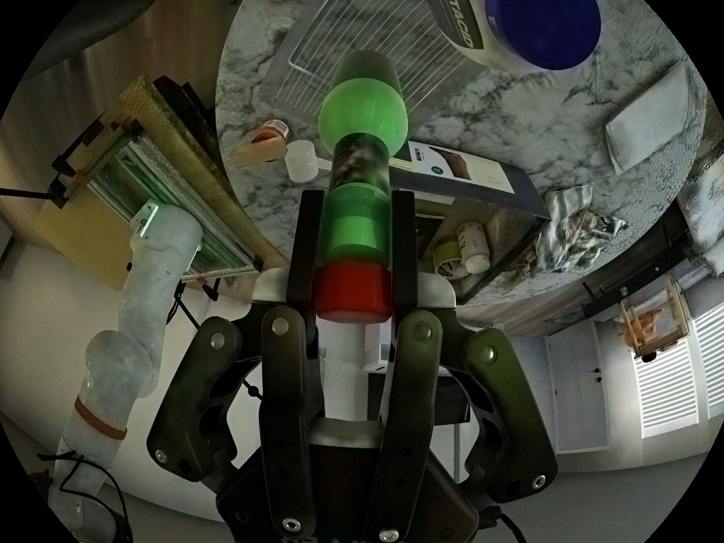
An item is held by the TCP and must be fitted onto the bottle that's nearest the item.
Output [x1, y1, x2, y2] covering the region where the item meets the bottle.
[300, 230, 420, 350]
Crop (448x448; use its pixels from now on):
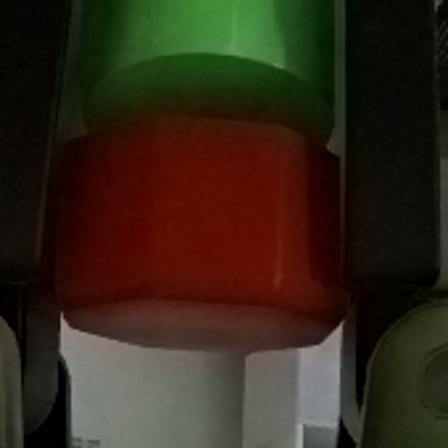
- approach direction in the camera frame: [0.03, -0.86, 0.51]
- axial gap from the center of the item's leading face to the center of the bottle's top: 0.43 cm
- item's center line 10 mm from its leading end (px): (200, 287)

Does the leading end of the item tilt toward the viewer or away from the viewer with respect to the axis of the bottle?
toward

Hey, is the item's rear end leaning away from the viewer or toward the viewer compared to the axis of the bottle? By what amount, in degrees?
9 deg away
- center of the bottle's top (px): (207, 127)
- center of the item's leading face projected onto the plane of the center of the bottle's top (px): (209, 128)
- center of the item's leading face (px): (207, 172)
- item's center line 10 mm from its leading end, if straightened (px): (201, 281)
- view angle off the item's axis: 69 deg
